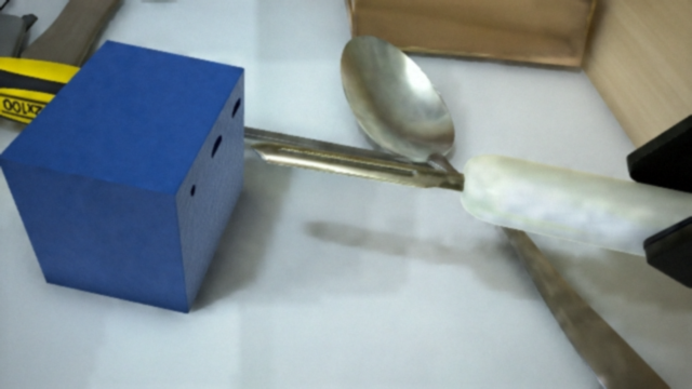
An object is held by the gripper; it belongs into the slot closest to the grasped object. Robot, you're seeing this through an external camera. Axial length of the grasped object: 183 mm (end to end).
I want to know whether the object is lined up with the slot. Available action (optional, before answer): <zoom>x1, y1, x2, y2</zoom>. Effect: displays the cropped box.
<zoom>150, 40, 330, 220</zoom>
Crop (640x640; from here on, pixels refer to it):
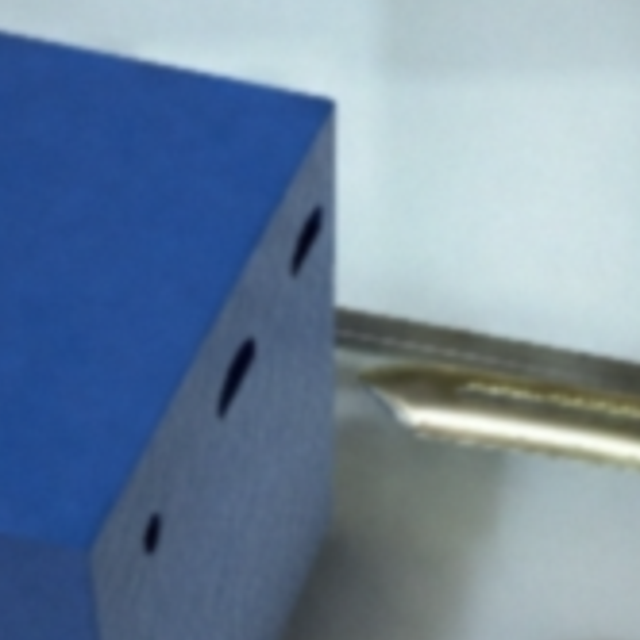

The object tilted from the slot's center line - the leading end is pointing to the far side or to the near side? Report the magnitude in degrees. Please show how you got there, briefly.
If it were straight, the object would be seen about 78° from end-on
It's seen about 78° from end-on
Its tail end leans 78 - 78 = 0°
=> 0°

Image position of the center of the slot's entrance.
(236, 373)

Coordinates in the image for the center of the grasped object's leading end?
(358, 375)

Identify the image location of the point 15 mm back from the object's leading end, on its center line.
(517, 406)

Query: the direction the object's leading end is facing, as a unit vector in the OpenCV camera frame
[-0.98, -0.20, 0.03]

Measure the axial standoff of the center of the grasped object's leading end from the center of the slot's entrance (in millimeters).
11.6

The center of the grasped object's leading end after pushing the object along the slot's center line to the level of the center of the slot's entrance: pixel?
(235, 349)

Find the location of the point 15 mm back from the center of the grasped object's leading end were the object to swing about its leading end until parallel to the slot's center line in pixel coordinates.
(517, 408)

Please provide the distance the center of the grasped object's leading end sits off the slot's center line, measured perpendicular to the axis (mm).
2.8
